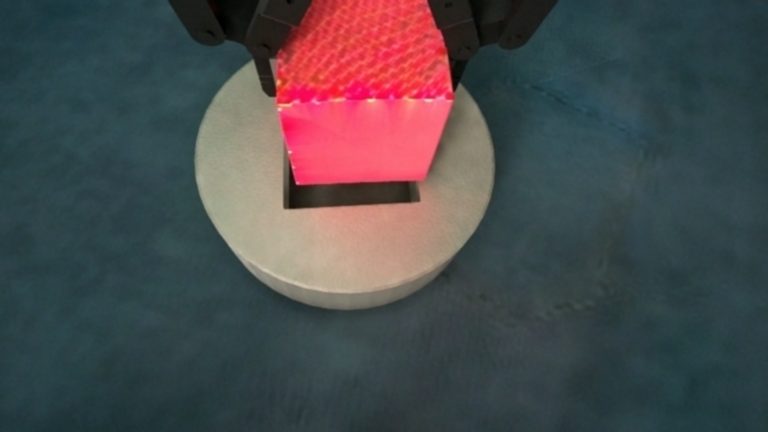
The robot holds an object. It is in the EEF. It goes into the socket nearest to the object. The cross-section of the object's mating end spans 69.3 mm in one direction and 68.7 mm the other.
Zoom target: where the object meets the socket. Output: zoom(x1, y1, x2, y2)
zoom(170, 0, 500, 330)
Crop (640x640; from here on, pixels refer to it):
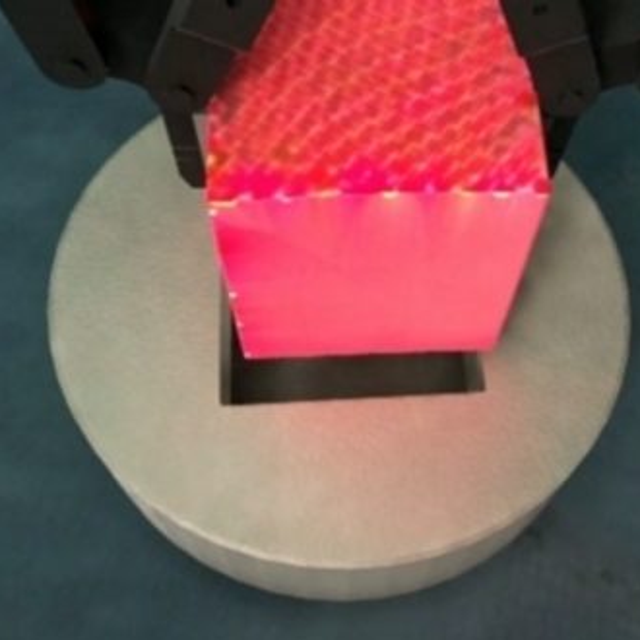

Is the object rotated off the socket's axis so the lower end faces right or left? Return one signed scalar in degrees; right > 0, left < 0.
0

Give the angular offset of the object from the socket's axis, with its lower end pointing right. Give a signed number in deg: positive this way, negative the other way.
0

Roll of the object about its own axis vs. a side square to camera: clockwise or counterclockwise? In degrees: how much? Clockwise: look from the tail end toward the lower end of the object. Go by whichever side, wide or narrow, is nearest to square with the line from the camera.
Counterclockwise, 7°

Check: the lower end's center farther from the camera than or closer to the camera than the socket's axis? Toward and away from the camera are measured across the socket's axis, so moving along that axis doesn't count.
Farther

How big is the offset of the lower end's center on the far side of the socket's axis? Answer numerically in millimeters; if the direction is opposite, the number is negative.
12

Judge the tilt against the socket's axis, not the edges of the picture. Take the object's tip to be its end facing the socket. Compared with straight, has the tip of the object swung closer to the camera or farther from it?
farther

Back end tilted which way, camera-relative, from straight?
Toward the camera.
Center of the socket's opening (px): (348, 282)
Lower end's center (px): (365, 246)
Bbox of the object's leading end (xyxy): [242, 146, 496, 359]
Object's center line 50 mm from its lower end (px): (373, 125)
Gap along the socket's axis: 1 mm
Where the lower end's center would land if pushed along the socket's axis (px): (365, 248)
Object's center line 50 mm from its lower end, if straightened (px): (372, 120)
